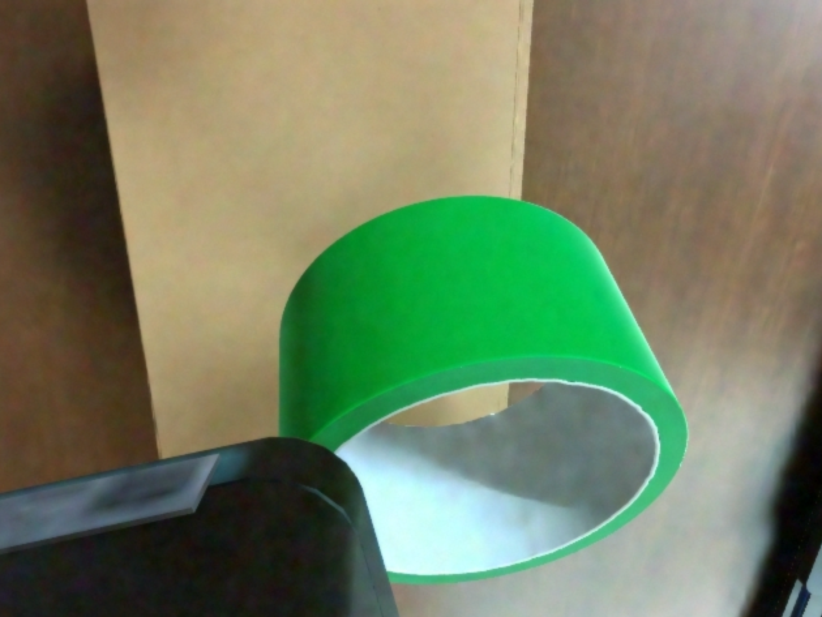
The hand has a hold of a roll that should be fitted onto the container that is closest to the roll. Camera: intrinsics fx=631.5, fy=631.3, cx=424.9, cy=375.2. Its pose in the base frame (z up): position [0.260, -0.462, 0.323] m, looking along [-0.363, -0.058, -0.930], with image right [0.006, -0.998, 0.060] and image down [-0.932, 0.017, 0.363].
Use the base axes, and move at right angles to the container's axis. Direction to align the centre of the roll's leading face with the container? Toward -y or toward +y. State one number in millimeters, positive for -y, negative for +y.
-37.6
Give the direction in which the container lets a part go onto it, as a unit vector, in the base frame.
[0.00, 0.00, -1.00]
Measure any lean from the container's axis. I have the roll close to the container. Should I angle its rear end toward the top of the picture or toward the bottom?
Top
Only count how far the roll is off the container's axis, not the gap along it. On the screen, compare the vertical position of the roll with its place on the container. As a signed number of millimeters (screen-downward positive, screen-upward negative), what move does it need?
-6.9 mm
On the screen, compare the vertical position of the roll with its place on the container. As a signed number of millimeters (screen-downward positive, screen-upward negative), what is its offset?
+6.9 mm
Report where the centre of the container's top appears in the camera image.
(327, 271)
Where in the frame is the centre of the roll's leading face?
(449, 340)
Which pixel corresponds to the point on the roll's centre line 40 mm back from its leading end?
(478, 462)
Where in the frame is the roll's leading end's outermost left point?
(281, 354)
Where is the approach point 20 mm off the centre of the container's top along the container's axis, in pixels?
(322, 284)
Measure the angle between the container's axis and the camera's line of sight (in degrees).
13 degrees
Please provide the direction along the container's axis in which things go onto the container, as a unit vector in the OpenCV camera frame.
[-0.06, -0.36, 0.93]
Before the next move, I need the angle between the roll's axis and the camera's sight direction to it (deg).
47 degrees
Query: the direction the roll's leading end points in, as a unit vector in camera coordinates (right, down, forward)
[-0.14, -0.74, 0.65]
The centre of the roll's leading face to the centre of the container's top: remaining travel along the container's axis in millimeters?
Hard to tell when looking along the axis: about 40 to 64 mm. A look from the side would settle it.
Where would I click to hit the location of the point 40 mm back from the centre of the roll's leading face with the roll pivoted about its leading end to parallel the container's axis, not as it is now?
(467, 398)
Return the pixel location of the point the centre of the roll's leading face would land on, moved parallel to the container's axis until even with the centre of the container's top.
(433, 289)
